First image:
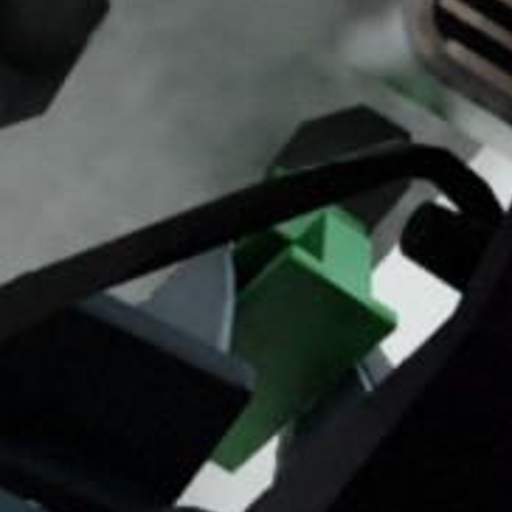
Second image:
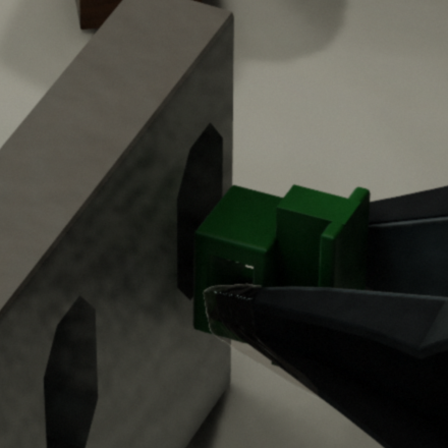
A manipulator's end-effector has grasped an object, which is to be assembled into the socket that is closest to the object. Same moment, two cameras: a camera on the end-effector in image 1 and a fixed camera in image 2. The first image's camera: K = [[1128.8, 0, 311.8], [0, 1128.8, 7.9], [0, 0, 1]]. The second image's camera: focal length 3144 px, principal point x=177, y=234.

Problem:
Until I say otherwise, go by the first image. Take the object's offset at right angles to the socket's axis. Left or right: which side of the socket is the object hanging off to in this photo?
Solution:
left

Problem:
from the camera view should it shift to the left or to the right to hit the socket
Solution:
to the right

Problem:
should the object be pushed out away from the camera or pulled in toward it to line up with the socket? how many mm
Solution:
pulled in toward the camera, 7.0 mm

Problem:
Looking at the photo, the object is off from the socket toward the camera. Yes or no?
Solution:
No

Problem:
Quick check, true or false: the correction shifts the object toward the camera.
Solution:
True

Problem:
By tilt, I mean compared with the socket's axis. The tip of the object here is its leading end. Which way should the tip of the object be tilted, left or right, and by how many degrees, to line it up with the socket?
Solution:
Right, 2 degrees

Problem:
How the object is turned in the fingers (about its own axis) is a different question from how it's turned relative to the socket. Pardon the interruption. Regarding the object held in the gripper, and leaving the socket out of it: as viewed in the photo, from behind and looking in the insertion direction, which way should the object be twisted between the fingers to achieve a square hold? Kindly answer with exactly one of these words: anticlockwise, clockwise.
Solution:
anticlockwise

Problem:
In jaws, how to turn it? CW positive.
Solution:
-7°

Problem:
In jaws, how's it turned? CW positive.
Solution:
+7°
